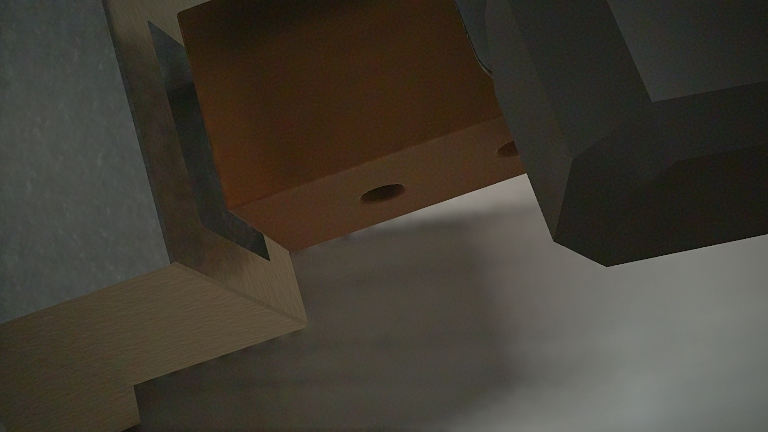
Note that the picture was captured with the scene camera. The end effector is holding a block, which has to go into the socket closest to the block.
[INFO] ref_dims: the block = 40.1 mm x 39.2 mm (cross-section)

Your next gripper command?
Twist the block 2° anticlockwise, as seen from its tail end. Then slide it straight in.
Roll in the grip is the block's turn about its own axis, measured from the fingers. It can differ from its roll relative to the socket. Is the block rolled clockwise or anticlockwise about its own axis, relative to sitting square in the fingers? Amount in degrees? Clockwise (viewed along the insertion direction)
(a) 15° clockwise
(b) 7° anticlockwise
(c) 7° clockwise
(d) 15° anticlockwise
d
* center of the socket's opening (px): (210, 144)
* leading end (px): (234, 137)
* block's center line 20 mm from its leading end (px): (330, 102)
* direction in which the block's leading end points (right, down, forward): [-0.93, 0.32, 0.18]
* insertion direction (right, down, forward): [-0.93, 0.32, 0.19]
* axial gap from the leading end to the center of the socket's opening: 4.8 mm
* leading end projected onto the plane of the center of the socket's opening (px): (211, 145)
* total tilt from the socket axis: 0°
